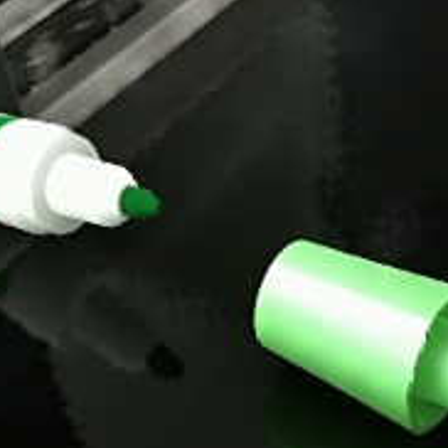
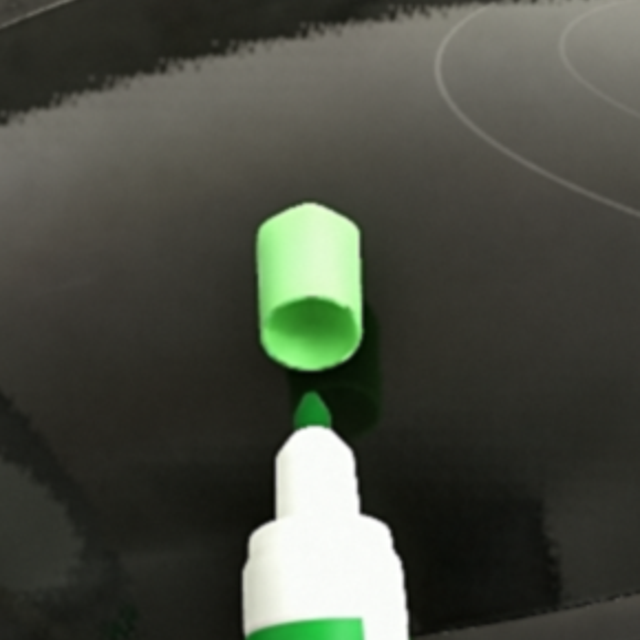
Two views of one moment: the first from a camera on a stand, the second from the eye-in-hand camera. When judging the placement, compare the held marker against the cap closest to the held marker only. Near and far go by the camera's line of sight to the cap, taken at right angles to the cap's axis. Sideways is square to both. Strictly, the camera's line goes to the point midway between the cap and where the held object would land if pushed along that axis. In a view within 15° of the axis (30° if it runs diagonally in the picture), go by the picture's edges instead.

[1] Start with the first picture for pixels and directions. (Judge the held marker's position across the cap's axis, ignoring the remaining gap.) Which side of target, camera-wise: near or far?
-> Near.
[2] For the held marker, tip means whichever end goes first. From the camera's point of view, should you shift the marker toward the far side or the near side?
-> The far side
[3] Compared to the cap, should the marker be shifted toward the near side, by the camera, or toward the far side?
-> Toward the far side, 6.3 mm.
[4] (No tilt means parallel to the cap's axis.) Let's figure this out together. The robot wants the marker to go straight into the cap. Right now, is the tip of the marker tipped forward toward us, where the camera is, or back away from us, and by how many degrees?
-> Forward toward us, 9 degrees.
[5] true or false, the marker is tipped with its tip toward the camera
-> true
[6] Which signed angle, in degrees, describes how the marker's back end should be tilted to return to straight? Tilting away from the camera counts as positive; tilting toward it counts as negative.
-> -9°
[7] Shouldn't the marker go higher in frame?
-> No
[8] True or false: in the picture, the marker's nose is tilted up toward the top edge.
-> True
